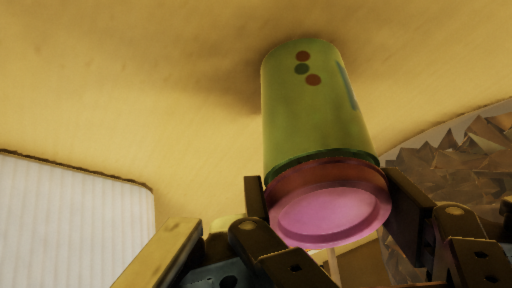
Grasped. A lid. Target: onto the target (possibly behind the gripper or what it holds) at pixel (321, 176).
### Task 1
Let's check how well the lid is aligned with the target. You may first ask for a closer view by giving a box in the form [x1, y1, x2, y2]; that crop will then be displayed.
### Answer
[200, 50, 430, 280]
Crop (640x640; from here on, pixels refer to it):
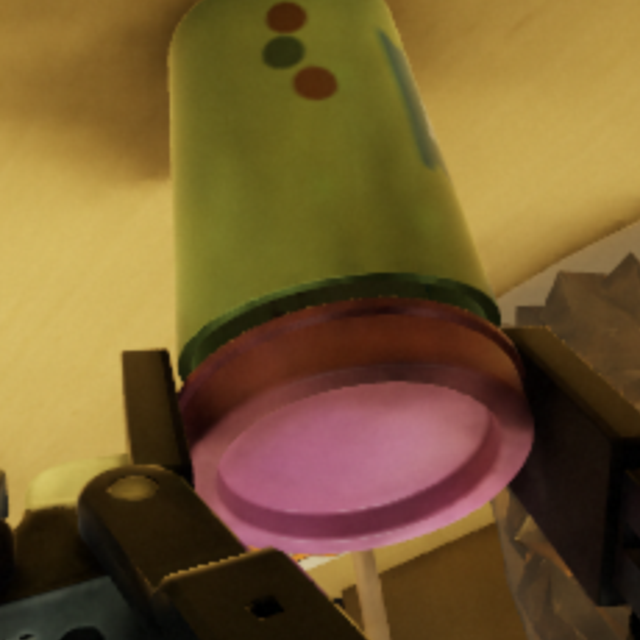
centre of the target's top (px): [337, 352]
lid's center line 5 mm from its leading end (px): [351, 442]
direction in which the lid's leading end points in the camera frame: [-0.09, -0.74, 0.67]
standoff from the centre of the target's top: 7.5 mm
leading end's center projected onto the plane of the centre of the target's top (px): [335, 362]
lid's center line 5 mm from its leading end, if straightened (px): [350, 445]

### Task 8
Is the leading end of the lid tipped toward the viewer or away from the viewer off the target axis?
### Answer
away

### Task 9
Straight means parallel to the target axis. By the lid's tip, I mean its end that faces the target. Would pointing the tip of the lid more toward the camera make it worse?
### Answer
No

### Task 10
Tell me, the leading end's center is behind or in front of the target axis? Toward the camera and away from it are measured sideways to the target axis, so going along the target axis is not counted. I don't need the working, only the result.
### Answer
behind

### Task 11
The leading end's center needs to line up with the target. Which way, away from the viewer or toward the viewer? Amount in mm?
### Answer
3.1 mm toward

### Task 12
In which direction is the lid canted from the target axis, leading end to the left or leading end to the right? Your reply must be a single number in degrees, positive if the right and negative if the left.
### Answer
-2

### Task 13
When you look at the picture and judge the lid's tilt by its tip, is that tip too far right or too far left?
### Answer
The tip is too far left.
